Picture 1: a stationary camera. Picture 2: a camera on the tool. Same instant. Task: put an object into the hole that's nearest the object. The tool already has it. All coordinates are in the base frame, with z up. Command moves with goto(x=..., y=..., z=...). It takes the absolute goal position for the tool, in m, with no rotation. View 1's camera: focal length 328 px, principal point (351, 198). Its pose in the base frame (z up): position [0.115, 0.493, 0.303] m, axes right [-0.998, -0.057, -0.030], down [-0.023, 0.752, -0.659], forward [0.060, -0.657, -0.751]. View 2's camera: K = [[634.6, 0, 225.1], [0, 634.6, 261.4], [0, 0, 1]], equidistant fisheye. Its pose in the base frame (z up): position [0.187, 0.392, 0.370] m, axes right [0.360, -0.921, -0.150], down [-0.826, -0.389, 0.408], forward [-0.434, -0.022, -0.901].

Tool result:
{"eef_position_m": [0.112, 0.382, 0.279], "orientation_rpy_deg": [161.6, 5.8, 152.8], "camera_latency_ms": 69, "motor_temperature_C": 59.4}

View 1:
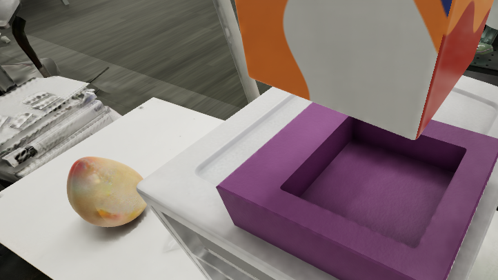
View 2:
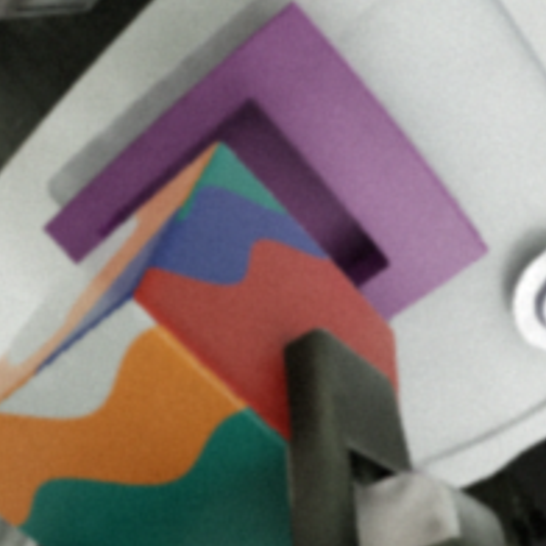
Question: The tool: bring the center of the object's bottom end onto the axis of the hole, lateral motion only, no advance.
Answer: goto(x=0.108, y=0.381, z=0.279)

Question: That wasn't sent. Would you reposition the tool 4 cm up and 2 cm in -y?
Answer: goto(x=0.112, y=0.362, z=0.319)
